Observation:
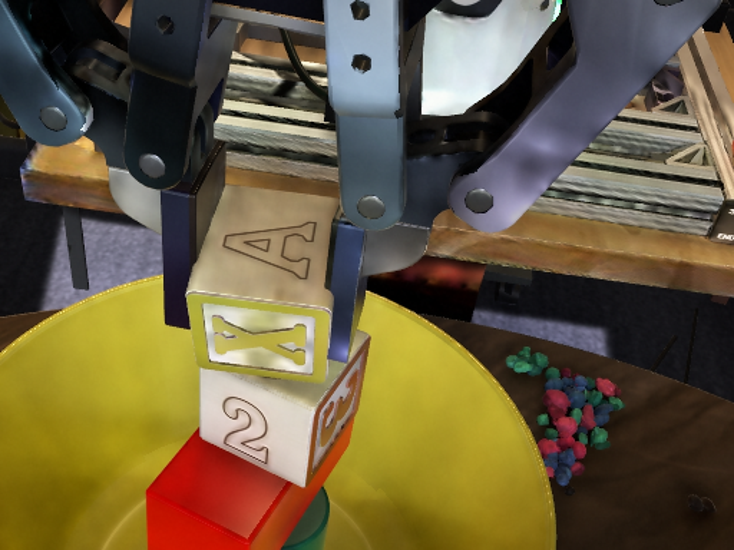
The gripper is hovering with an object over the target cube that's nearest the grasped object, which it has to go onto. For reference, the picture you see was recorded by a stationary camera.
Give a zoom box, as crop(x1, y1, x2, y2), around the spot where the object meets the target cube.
crop(60, 130, 450, 520)
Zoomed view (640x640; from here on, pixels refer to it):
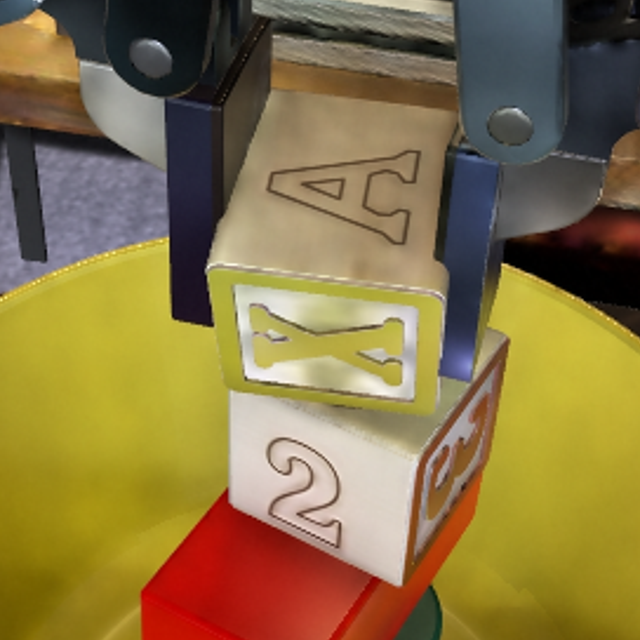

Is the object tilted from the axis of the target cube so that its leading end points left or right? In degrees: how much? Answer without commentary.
Right, 3°

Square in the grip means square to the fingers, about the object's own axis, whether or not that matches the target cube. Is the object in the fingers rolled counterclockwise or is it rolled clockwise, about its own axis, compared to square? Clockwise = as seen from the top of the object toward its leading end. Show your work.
Across its leading end, its midline runs from [244, 302] to [449, 327]
Square in the fingers, that would run from [247, 293] to [447, 336]
So it's rolled about 6° counterclockwise
Answer: Counterclockwise

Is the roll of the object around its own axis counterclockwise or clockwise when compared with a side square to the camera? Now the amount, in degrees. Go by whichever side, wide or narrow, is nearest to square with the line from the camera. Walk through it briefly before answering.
Across its leading end, its midline runs from [244, 302] to [449, 327]
Square to the camera, that would run from [242, 316] to [449, 312]
So it's rolled about 10° clockwise
Answer: Clockwise, 10°

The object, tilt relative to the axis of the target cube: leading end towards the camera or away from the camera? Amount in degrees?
Away, 11°

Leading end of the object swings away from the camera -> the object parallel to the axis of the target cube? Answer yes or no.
No

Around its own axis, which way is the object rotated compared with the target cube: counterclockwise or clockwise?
Counterclockwise

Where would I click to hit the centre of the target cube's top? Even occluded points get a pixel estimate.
[374, 352]

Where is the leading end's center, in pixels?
[346, 314]

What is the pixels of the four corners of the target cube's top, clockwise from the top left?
[335, 254], [513, 331], [418, 463], [226, 374]

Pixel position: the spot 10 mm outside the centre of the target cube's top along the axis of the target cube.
[378, 302]

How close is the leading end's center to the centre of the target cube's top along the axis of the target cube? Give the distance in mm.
5.9 mm

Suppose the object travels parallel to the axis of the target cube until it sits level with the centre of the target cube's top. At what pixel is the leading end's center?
[344, 343]

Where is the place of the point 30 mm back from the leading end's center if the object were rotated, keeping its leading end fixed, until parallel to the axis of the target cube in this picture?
[359, 150]
